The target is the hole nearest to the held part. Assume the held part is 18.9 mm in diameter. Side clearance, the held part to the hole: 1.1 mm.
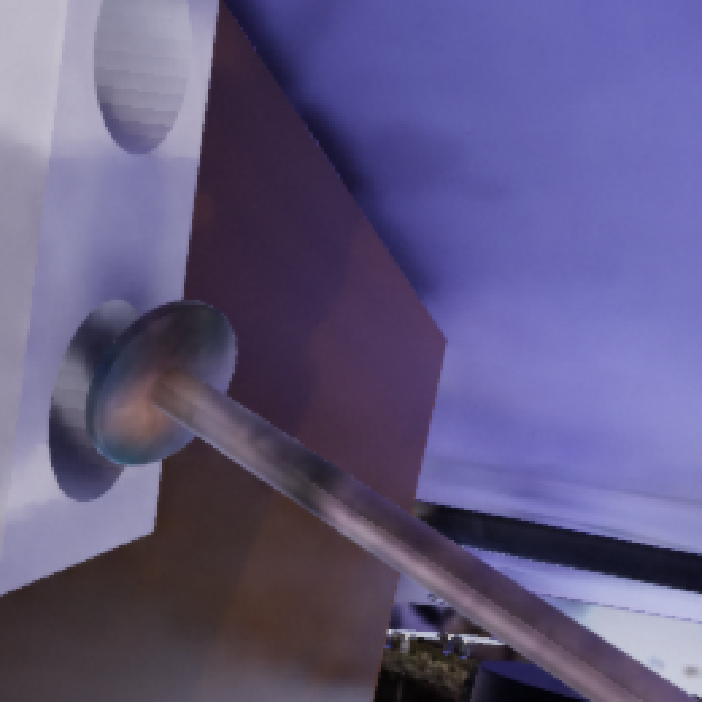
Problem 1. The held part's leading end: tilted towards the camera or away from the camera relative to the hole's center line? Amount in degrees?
Away, 16°

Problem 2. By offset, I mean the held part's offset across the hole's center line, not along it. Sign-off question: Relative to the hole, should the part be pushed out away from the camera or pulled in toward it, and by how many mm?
In toward the camera, 2.4 mm

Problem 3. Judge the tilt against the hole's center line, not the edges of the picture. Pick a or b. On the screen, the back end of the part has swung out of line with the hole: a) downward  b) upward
a

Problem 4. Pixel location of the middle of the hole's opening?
(103, 400)

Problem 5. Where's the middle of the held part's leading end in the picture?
(157, 379)

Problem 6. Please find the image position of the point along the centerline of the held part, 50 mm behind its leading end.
(531, 625)

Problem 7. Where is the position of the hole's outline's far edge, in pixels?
(147, 406)

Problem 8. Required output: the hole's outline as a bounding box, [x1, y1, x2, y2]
[48, 300, 151, 502]

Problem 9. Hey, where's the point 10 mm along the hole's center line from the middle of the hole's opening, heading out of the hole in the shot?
(193, 414)

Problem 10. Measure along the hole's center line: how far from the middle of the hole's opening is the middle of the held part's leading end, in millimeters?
4.4 mm

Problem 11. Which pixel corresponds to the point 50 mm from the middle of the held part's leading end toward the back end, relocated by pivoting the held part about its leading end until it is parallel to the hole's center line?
(624, 451)

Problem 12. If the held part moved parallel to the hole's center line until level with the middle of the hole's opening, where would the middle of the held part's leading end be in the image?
(119, 373)
